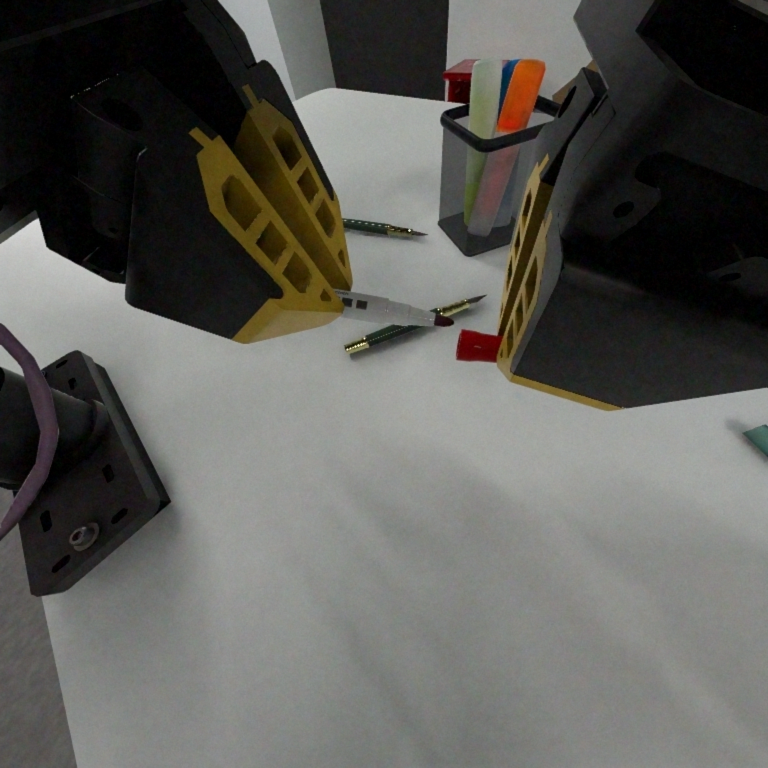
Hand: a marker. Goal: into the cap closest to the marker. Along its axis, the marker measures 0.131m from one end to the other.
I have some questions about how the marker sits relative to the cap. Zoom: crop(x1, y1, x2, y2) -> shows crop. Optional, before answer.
crop(400, 250, 530, 380)
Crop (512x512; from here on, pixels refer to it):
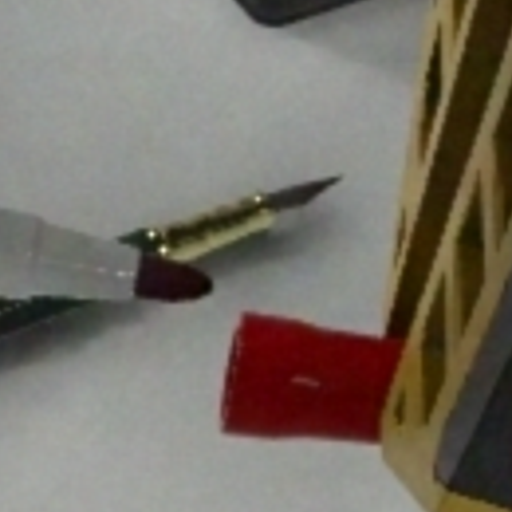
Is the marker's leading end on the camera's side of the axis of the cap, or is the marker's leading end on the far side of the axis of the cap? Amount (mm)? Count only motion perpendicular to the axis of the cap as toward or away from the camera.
Unclear from this view: somewhere between 18 mm to the camera's side and 6 mm to the far side. A closer look or another angle would help.
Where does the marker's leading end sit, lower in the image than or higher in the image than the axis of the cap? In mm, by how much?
higher, 9 mm
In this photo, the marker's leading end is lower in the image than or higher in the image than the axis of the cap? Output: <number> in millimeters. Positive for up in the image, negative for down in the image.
9
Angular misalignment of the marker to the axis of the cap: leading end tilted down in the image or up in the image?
down
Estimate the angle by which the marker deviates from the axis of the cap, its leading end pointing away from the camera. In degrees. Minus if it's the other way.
5
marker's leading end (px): (213, 288)
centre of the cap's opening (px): (229, 373)
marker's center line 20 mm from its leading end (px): (31, 257)
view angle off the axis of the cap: 86 degrees
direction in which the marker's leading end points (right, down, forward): [0.98, 0.19, -0.07]
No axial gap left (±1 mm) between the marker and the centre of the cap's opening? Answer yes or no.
no
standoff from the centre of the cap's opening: 3 mm
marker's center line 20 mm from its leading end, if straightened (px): (30, 267)
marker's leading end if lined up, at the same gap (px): (198, 369)
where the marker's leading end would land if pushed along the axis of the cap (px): (245, 292)
